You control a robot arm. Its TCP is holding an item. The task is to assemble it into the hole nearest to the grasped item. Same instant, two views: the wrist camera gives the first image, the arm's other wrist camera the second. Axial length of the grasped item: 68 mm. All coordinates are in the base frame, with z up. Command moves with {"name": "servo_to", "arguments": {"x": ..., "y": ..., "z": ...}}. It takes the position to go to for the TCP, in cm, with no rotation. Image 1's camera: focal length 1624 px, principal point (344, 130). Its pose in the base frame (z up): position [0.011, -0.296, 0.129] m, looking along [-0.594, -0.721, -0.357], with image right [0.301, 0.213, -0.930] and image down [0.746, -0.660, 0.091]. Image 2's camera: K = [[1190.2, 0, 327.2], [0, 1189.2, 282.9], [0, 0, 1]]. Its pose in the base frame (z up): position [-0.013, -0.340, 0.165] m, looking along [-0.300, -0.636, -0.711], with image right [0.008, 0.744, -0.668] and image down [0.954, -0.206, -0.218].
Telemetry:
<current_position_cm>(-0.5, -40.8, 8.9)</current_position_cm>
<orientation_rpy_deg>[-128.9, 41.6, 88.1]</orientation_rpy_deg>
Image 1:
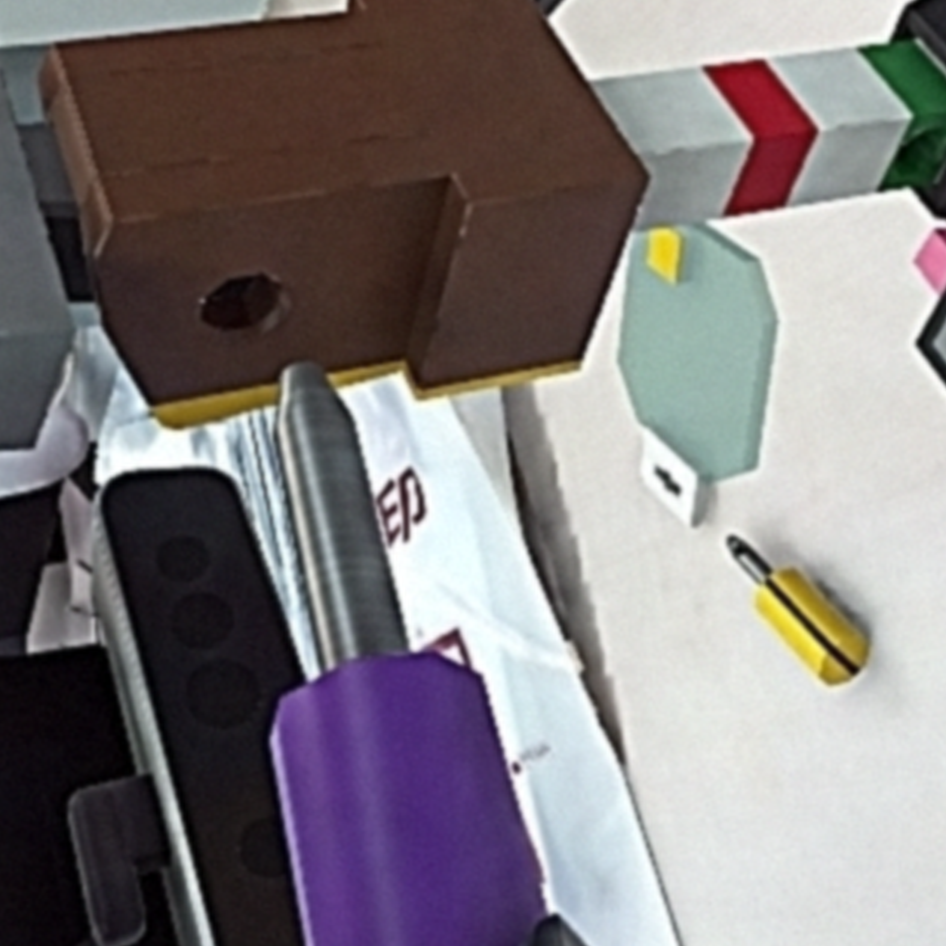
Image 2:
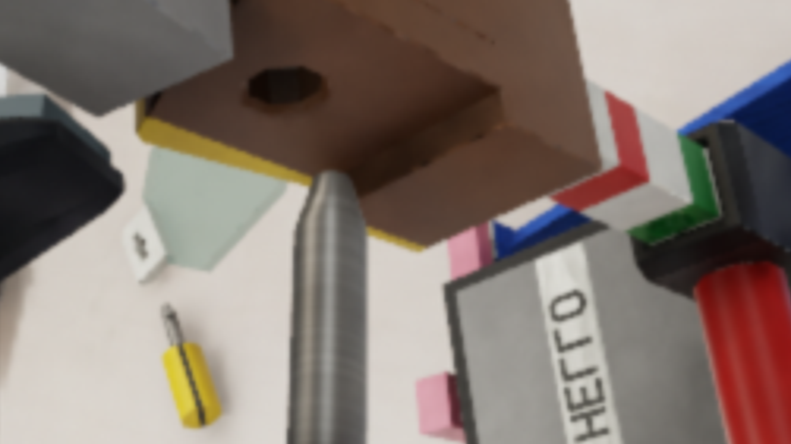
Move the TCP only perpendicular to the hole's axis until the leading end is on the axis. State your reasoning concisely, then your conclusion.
Now at (-0.5, -40.8, 8.9)
Move by (0.0, -0.4, 0.1)
x: -0.5 + 0.0 = -0.5
y: -40.8 - 0.4 = -41.2
z: 8.9 + 0.1 = 9.0
Answer: {"name": "servo_to", "arguments": {"x": -0.5, "y": -41.2, "z": 9.0}}
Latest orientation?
[-128.9, 41.6, 88.1]
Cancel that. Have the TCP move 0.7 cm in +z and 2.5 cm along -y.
{"name": "servo_to", "arguments": {"x": -0.5, "y": -43.3, "z": 9.6}}
